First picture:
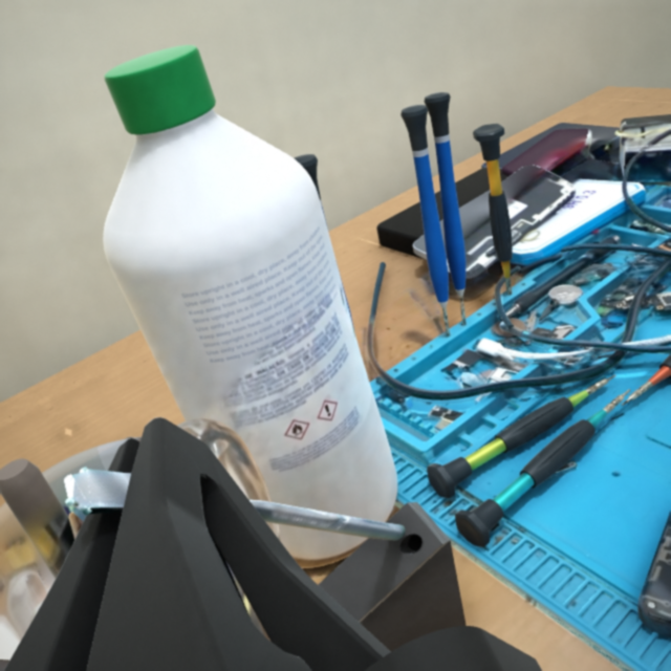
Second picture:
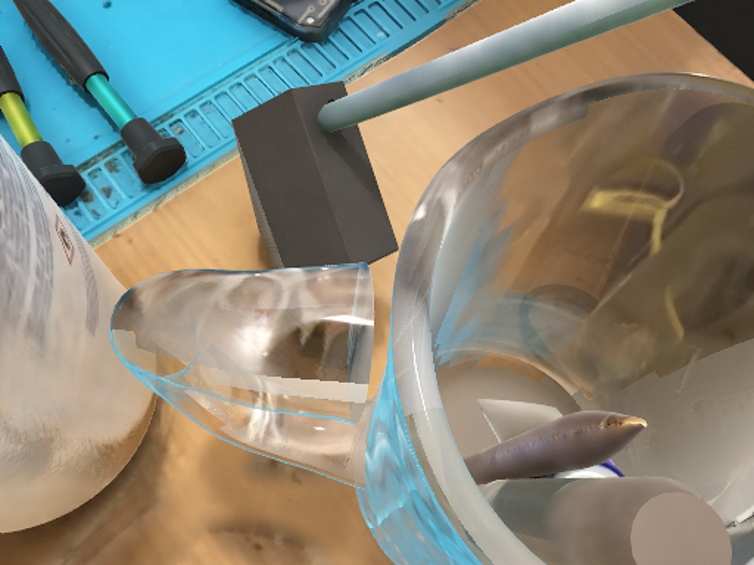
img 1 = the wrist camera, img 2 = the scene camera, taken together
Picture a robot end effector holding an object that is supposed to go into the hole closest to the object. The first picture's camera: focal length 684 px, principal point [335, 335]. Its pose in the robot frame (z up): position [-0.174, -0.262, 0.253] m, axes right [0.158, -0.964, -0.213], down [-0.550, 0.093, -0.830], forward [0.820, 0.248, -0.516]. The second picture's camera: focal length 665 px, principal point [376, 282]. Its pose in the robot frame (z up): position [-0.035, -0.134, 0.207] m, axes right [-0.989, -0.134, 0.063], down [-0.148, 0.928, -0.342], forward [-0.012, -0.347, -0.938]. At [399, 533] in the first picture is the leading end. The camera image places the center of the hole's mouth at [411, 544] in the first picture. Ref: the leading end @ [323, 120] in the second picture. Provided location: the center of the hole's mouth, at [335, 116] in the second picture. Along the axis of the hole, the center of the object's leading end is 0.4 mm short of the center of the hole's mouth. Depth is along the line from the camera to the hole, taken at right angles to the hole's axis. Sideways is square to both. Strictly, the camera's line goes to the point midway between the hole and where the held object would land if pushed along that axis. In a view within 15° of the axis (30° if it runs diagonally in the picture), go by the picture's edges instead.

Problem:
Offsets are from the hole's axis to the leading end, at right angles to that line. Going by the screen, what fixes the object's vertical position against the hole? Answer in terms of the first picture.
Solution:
Bring it lower
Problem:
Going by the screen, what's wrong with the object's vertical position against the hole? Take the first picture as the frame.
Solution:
It's high
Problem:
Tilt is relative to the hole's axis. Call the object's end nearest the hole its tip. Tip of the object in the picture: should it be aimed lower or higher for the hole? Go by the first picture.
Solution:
higher
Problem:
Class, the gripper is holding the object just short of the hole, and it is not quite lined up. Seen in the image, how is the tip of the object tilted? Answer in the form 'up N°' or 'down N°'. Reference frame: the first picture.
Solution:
down 5.6°
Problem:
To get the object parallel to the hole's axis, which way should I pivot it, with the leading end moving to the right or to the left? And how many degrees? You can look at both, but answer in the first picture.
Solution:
left, 8.6°
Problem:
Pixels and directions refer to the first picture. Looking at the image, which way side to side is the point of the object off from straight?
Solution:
Right
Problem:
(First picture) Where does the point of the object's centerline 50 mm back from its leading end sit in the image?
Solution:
[340, 522]
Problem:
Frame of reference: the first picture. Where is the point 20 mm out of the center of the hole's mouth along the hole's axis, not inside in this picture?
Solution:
[400, 548]
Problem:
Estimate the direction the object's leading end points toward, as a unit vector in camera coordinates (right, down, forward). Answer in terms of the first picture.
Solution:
[0.40, 0.31, 0.86]
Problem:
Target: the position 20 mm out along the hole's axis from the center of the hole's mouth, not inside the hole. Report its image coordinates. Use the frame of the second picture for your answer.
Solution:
[399, 87]
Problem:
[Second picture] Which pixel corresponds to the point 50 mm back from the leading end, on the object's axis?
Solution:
[487, 52]
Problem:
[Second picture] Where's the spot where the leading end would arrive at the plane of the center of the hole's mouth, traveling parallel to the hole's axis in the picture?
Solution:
[321, 121]
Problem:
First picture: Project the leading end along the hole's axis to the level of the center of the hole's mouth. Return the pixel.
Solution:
[399, 532]
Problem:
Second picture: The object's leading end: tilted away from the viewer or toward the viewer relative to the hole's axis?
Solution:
away
